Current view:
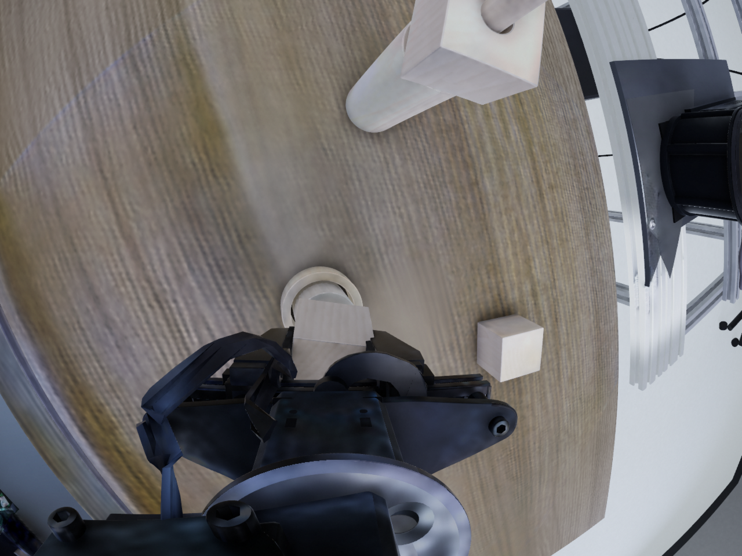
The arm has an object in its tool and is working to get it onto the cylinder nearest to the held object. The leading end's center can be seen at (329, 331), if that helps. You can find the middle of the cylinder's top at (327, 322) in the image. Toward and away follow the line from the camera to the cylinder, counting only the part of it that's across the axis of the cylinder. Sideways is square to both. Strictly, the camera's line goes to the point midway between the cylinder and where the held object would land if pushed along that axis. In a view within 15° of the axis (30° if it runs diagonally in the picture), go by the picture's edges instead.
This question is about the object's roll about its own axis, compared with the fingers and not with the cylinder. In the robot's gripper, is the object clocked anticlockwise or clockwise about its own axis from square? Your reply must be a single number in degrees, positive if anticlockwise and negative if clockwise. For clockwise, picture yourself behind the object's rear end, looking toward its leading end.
-9

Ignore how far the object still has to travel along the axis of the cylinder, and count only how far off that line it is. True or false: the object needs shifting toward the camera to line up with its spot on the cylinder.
False

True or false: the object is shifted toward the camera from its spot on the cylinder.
True

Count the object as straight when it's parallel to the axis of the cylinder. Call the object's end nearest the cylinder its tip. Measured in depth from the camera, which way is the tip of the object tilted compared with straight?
Toward the camera

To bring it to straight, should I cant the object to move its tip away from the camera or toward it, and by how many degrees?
Tip away from the camera, 8°

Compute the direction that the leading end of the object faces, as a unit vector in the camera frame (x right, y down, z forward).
[-0.10, -0.42, 0.90]

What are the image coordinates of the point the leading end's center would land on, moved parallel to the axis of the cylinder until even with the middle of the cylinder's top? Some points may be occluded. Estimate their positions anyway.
(324, 322)

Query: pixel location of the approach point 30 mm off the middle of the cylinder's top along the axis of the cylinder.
(339, 347)

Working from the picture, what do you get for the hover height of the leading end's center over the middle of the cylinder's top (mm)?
13

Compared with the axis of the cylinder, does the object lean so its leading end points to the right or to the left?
Right

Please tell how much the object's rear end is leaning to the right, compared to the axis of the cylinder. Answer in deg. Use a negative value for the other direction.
-13

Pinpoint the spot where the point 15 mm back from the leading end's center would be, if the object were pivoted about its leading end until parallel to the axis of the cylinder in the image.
(334, 344)

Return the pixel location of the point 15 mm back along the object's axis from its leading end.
(329, 352)
